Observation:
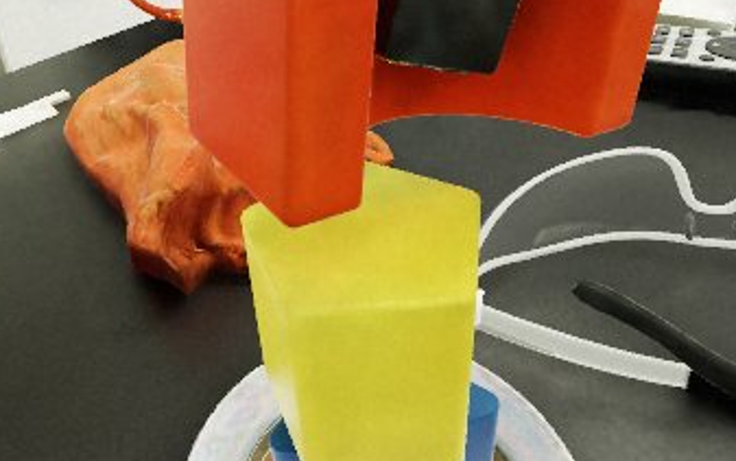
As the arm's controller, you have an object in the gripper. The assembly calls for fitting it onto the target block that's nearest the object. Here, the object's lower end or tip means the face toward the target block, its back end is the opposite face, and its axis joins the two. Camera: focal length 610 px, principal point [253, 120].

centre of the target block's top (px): [364, 225]
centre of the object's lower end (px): [411, 131]
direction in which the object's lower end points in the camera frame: [0.00, 0.92, 0.40]
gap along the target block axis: 16.1 mm
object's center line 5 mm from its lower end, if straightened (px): [411, 101]
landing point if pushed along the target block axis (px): [412, 218]
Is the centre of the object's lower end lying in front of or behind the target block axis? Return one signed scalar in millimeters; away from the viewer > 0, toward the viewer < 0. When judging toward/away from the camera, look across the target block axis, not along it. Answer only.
2.0
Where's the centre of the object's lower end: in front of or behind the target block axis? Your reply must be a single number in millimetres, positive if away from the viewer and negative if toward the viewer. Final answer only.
2.0
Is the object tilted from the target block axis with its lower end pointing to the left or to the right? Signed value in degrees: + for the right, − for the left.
-6
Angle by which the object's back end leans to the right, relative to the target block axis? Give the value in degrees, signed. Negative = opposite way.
6
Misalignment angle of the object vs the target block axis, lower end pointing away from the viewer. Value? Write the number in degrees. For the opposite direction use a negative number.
-6
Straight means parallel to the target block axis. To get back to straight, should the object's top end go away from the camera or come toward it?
Toward
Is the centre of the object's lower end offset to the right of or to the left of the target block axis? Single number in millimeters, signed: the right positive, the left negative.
7.5
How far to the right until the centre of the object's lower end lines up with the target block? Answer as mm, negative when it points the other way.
-7.5
